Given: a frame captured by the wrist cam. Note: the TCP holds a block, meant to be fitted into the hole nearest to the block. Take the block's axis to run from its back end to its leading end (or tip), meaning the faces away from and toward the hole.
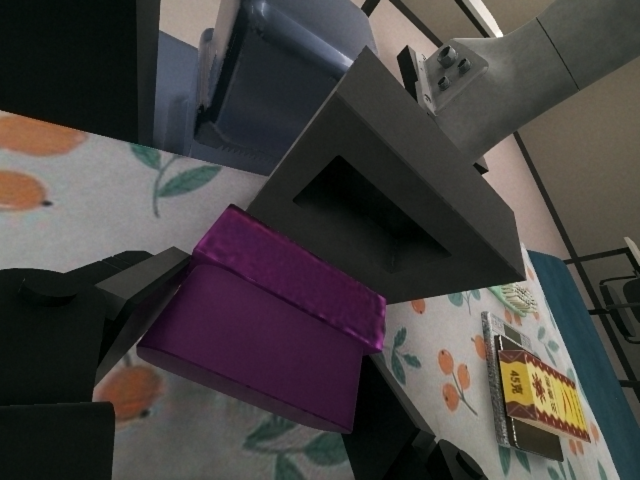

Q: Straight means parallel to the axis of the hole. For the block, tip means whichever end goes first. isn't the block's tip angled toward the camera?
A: no
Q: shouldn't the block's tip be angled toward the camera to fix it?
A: yes
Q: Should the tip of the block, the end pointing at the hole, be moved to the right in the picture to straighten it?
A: Yes
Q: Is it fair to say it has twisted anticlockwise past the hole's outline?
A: Yes
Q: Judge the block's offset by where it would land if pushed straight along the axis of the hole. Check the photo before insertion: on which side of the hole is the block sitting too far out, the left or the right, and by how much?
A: The left, 23 mm
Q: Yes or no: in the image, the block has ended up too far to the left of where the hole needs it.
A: Yes
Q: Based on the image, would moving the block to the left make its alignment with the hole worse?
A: Yes
